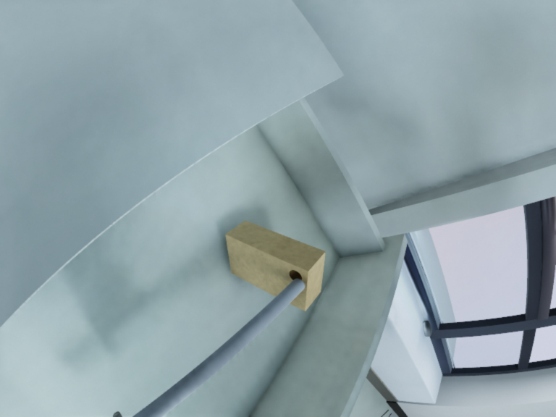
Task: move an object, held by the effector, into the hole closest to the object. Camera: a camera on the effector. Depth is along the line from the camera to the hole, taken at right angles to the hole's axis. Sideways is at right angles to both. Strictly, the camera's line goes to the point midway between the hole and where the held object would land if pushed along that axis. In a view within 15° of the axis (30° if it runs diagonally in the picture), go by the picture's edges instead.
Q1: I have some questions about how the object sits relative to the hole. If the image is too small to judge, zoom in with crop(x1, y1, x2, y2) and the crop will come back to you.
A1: crop(250, 230, 350, 330)
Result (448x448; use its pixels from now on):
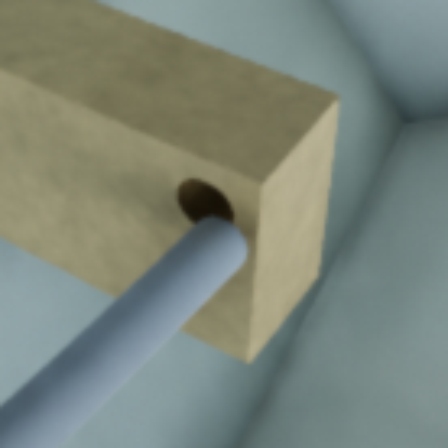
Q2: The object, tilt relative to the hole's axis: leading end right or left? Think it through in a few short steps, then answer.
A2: Leading end at [227, 236]
50 mm back along its center line: [42, 415]
If it were straight, that would be at [59, 419]
The difference has a component of 15.3 px left
At about 6.27 px/mm, that's 15.3 / 6.27 = 2.4 mm
Its back end leans asin(2.4 / 50) = 3° that way, so its leading end points right
Answer: Right
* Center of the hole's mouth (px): [205, 206]
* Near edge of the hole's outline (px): [219, 190]
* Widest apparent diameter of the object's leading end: 58 px
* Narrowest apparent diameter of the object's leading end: 33 px
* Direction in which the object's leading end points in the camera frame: [0.63, -0.42, 0.65]
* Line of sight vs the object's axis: 56°
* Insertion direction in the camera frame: [0.58, -0.41, 0.71]
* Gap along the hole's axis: 1.7 mm
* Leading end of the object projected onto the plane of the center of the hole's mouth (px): [231, 230]
